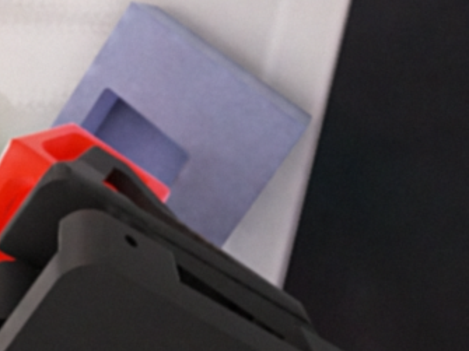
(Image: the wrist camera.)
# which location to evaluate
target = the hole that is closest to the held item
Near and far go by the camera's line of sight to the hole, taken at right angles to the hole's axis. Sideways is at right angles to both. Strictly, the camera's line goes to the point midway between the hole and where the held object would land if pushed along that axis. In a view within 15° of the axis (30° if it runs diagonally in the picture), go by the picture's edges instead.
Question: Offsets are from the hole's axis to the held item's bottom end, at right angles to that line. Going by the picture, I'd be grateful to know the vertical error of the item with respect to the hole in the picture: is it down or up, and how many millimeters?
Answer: Down, 9.6 mm
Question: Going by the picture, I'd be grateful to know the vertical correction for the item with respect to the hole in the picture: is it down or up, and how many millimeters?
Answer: Up, 9.6 mm
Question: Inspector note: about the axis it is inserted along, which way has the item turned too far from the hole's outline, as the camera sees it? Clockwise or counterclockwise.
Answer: counterclockwise
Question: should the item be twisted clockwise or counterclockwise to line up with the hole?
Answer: clockwise
